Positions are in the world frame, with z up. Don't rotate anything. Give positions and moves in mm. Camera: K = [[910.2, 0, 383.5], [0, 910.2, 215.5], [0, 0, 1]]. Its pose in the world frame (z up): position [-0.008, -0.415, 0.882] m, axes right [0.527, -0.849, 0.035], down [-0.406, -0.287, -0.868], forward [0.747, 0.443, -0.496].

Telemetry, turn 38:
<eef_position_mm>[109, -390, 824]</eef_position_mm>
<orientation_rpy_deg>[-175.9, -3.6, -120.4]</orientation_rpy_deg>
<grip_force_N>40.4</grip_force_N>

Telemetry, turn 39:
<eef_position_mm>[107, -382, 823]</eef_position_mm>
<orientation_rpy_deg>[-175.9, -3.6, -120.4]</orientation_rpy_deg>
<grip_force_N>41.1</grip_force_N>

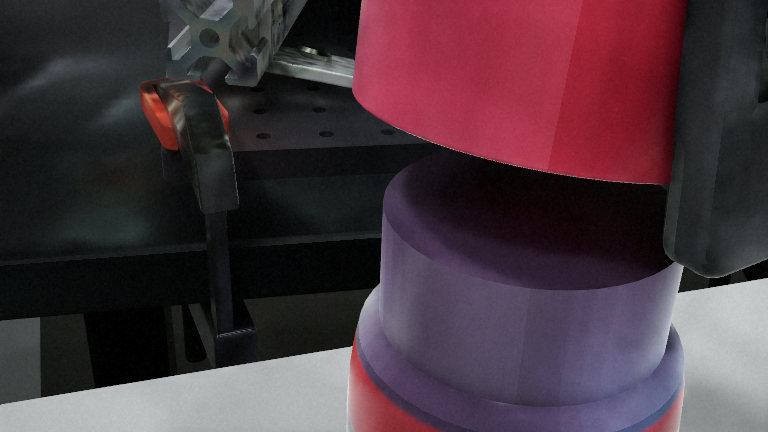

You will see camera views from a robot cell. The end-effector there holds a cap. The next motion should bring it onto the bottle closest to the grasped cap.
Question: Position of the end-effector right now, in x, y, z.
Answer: [107, -382, 823]
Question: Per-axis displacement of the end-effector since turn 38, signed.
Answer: [-2, 8, -1]
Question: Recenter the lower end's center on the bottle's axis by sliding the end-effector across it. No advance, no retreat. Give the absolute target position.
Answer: [106, -382, 823]
